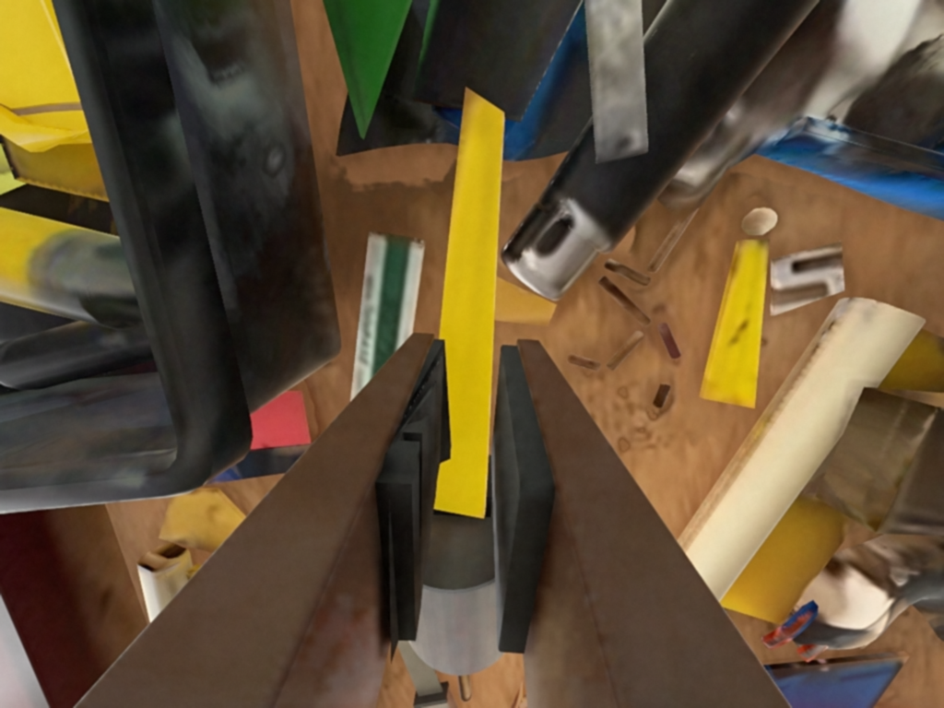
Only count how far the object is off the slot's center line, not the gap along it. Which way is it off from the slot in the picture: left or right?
Left
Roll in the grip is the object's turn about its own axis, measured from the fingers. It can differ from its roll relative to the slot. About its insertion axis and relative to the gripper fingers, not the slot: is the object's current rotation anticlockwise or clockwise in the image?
clockwise
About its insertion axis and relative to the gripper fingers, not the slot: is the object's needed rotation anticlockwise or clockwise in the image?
anticlockwise
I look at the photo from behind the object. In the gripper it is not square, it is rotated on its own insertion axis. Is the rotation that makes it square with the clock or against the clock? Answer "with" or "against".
against
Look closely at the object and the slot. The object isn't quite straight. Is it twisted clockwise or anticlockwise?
clockwise
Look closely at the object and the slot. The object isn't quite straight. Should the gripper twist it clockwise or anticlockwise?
anticlockwise
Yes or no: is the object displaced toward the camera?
Yes
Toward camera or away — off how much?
3.8 mm toward the camera.
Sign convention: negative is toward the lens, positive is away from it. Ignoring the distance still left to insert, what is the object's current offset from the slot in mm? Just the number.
-3.8
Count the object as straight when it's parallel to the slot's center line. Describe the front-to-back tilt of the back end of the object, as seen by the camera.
Leaning away from the camera
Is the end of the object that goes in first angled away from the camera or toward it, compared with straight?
toward
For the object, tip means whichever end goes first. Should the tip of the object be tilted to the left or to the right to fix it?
The tip should be tilted to the right.
